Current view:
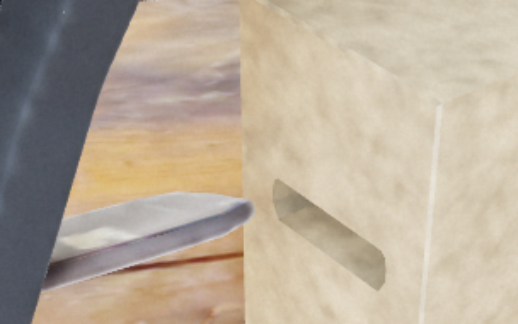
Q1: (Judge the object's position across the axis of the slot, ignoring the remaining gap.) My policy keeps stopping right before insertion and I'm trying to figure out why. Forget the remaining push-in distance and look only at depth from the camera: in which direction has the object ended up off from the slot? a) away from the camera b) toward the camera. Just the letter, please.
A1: b
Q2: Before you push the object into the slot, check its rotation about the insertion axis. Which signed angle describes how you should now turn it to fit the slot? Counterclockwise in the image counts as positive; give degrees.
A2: -21.1°
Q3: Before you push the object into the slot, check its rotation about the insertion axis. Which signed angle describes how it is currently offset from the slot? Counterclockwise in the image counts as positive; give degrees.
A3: +21.1°
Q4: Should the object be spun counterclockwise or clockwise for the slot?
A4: Clockwise
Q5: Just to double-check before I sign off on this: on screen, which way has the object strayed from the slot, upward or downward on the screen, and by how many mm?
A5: Upward, 10.0 mm
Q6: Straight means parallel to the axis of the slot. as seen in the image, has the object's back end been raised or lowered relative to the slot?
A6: it's been raised.
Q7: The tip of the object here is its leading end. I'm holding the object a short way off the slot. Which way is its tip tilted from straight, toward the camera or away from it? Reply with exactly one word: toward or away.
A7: away
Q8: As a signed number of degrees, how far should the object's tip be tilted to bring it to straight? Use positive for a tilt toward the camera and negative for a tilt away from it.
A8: +4.0°
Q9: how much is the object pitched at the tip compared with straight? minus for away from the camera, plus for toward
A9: -4.0°
